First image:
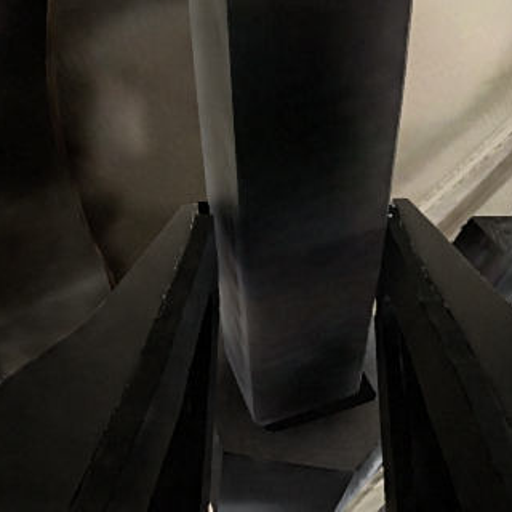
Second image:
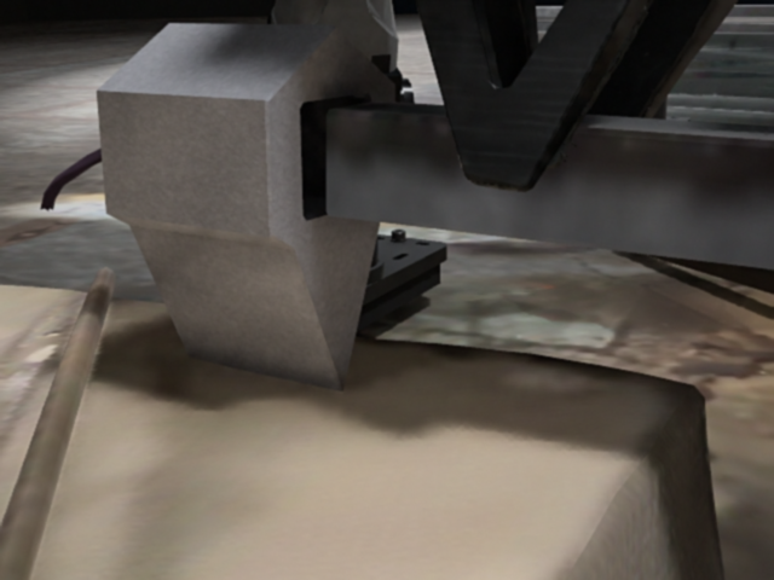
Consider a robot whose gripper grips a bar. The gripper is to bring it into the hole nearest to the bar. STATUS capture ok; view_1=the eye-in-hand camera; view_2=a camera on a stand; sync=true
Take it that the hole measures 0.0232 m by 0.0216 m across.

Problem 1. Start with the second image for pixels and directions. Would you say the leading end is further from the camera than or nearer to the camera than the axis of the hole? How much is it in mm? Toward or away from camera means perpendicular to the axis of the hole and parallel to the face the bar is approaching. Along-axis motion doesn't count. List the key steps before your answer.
The second image: leading end at (353,156), hole at (338,155)
The first image: leading end at (291,370), hole at (303,373)
Let g be the gap along the axis, d the offset away from the second image's camera, and s the offset downward in the second image
s ≈ 0.1 mm
In the second image it looks 2.9 mm out along the axis: 0.82 g + 0.57 d = 2.9
In the first image it looks -2.5 mm across the axis (right is positive): -0.91 d - 0.41 s = -2.5
Solving: g = 1.7 mm, d = 2.7 mm
So: further, 2.7 mm
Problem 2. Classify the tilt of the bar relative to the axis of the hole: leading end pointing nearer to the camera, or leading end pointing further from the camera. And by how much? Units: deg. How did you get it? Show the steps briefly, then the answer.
Leading end at (353,156)
50 mm back along its center line: (612,180)
If it were straight, that would be at (603,178)
The difference has a component of 11.0 px further from the camera
At about 2.11 px/mm, that's 11.0 / 2.11 = 5.2 mm
Its rear end leans asin(5.2 / 50) = 6° that way, so its leading end points nearer to the camera
So: nearer, 6°
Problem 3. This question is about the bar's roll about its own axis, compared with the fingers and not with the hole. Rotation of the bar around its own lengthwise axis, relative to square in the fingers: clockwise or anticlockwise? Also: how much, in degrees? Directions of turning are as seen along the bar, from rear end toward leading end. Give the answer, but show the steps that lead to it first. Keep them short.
Across its leading end, its midline runs from (353,207) to (354,104)
Square in the fingers, that would run from (344,207) to (363,106)
So it's rolled about 21° anticlockwise
So: anticlockwise, 21°
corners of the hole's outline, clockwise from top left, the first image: (230,345), (333,318), (379,398), (267,434)
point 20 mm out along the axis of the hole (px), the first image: (317,314)
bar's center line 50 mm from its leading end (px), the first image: (293,184)
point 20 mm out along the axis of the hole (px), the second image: (429,163)
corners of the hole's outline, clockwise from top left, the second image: (299,102), (371,92), (372,201), (303,221)
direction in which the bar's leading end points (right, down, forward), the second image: [-0.89, -0.13, 0.43]
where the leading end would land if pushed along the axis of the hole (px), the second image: (346,156)
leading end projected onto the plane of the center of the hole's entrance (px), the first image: (290,374)
